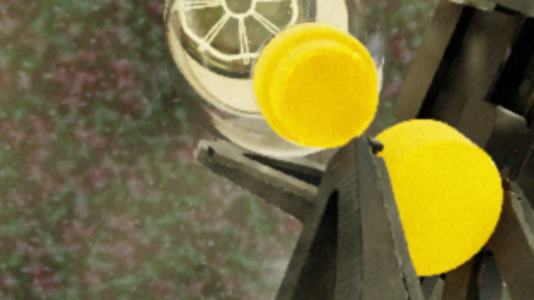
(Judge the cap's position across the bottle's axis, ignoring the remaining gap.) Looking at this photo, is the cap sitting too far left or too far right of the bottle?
It's sitting too far right.
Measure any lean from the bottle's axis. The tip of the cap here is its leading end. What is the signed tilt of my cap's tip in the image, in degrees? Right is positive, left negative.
-5°
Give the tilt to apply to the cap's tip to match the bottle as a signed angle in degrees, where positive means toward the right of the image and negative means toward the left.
+5°
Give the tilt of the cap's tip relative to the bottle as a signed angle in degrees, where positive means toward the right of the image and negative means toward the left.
-5°
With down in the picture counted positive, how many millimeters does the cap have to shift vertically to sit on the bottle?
-12.2 mm
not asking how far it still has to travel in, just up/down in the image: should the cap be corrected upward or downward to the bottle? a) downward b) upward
b
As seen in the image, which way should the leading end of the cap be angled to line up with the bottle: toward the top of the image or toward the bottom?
bottom
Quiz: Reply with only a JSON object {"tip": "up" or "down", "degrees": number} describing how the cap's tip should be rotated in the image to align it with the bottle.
{"tip": "down", "degrees": 4}
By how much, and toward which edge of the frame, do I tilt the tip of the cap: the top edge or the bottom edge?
4° toward the bottom edge
